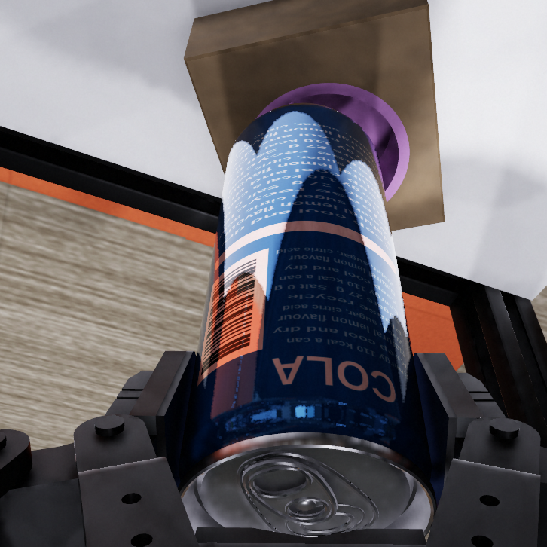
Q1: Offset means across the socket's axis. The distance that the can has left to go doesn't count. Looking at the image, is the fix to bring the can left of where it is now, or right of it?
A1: The fix is to bring it right.

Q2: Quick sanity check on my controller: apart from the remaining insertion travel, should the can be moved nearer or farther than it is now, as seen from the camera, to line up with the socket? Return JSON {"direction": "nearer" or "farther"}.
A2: {"direction": "farther"}

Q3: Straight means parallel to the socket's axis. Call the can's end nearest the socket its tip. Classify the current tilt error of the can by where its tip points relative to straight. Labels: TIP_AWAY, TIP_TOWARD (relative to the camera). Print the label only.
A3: TIP_AWAY

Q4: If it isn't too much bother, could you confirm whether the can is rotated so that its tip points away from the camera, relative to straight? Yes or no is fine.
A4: Yes

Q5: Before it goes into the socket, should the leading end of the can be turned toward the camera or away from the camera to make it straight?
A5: toward
